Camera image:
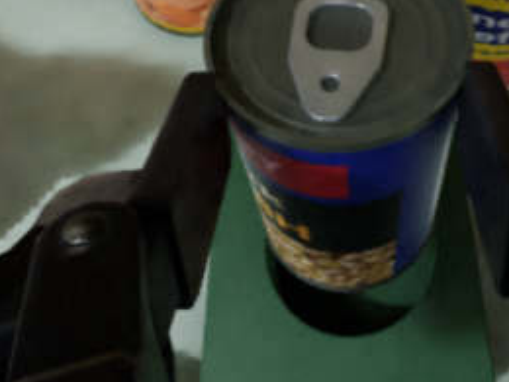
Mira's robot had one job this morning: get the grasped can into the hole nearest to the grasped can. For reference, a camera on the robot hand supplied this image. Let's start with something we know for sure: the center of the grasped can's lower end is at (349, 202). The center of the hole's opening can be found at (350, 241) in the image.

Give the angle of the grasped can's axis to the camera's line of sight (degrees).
24 degrees

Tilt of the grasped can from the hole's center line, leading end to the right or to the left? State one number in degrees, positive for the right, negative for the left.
0

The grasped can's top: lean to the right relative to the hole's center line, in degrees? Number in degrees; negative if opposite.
0

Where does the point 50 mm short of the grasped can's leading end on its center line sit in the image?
(344, 113)

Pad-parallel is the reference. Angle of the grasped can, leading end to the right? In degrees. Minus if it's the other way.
0

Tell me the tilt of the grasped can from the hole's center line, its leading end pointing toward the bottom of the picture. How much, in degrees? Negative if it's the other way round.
8

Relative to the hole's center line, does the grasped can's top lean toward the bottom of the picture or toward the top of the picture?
up

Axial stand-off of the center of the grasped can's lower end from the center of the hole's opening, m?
Can't tell exactly when looking along the axis: roughly 0.012 to 0.033 m. A look from the side would help.

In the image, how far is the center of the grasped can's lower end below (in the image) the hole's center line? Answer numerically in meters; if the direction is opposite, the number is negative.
-0.007

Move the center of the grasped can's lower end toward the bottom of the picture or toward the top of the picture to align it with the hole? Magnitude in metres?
down, 0.007 m

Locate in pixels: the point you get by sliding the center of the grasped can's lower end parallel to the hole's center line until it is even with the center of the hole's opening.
(350, 218)

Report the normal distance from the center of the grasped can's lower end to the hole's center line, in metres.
0.007 m
